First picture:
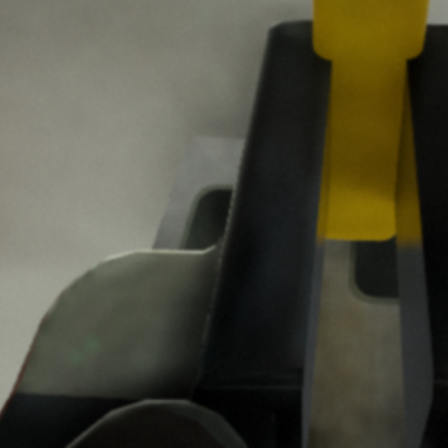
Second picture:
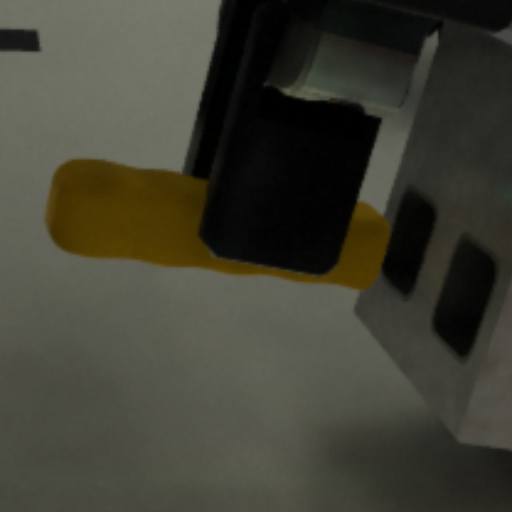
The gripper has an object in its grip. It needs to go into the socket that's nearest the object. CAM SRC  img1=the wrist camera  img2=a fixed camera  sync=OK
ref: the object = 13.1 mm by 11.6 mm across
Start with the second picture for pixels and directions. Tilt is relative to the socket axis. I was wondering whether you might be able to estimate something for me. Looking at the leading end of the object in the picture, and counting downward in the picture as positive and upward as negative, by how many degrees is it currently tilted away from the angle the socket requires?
-3°

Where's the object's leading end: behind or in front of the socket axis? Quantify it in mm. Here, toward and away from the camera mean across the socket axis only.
7 mm in front

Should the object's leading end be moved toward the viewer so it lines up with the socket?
no

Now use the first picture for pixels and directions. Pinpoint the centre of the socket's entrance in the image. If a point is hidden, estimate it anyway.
[406, 245]

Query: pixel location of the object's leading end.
[357, 209]

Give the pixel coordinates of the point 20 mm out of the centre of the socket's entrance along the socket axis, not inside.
[420, 156]

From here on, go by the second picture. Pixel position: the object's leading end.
[378, 247]

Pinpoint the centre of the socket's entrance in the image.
[407, 241]

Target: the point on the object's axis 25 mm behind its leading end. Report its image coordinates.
[229, 226]

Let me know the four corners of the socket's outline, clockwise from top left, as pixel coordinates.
[406, 183], [438, 211], [408, 302], [379, 270]

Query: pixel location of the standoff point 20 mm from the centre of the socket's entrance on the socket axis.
[296, 220]

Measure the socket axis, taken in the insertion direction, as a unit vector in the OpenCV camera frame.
[0.91, 0.17, 0.38]

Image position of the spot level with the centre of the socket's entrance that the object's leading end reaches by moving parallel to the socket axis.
[424, 256]

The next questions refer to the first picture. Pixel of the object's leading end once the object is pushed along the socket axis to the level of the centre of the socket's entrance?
[355, 243]

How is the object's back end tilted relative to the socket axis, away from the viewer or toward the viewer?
away

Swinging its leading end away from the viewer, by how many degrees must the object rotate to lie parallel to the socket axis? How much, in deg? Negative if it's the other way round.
2
